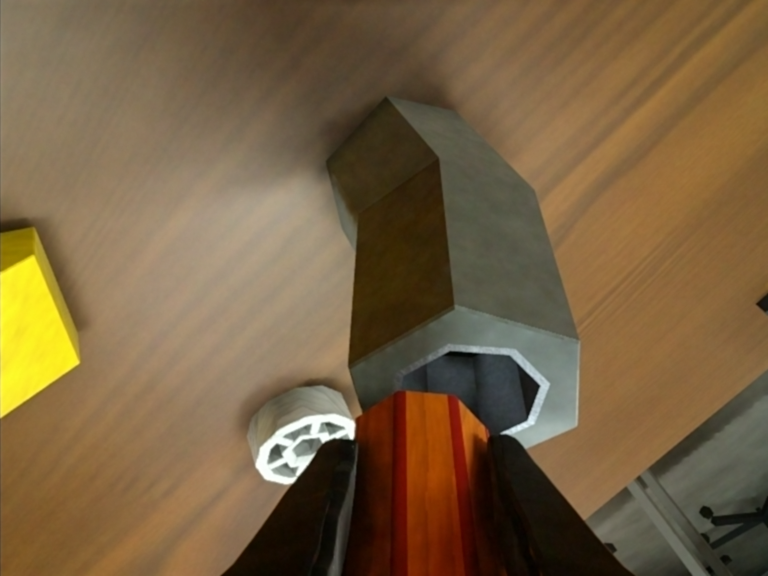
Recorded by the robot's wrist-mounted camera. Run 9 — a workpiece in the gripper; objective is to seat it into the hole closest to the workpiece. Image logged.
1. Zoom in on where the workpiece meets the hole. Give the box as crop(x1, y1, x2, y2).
crop(220, 216, 580, 576)
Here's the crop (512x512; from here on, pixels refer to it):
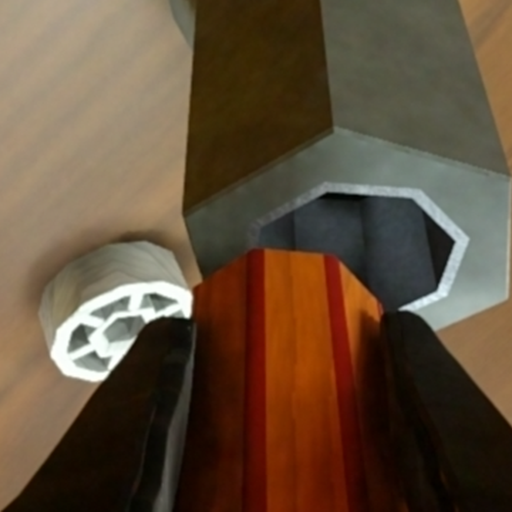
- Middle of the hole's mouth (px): (352, 260)
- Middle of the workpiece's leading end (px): (282, 324)
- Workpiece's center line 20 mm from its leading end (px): (286, 468)
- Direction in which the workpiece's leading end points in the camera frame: [0.02, -0.47, 0.88]
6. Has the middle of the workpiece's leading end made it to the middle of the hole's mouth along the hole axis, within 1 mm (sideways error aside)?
No
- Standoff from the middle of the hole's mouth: 7.4 mm
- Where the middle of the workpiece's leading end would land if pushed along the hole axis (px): (280, 273)
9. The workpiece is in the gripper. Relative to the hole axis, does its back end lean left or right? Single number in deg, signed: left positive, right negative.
-0.5
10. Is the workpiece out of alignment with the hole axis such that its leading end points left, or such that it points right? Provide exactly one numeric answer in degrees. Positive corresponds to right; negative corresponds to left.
-0.5
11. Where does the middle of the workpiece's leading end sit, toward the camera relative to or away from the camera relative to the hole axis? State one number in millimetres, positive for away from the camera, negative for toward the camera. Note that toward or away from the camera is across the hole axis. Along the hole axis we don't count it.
1.5
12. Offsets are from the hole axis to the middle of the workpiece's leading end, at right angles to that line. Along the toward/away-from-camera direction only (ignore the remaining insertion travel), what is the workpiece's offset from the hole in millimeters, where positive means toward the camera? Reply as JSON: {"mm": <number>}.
{"mm": -1.5}
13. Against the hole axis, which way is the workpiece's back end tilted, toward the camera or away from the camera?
Toward
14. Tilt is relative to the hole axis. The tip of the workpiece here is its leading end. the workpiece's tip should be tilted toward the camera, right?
yes
